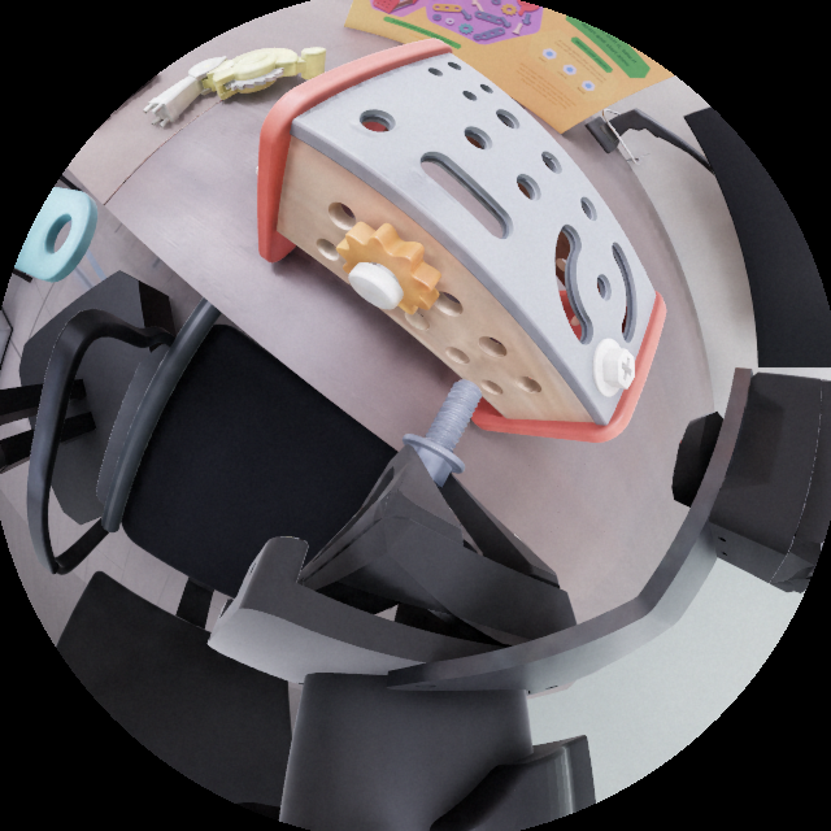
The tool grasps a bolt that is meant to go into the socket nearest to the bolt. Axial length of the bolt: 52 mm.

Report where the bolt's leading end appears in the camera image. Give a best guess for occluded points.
(470, 387)
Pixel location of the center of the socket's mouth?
(492, 347)
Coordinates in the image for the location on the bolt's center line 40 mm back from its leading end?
(434, 454)
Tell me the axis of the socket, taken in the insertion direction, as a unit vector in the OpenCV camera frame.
[0.50, -0.84, 0.23]
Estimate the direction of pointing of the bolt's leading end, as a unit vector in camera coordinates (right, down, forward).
[0.48, -0.82, 0.30]
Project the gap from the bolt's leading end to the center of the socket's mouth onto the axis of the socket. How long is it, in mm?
27.6 mm
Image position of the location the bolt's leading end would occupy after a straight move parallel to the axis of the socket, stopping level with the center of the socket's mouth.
(491, 347)
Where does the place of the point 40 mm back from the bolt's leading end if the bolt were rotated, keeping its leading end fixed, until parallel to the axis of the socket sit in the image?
(432, 455)
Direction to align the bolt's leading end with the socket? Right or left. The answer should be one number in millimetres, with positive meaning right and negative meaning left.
0.2
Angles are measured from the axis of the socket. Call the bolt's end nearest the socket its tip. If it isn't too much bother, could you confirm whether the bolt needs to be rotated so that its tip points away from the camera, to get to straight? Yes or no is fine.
No
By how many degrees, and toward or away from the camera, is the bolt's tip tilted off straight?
4.0 degrees, away from the camera.
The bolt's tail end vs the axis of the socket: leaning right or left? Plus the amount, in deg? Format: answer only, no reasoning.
right, 0.8°
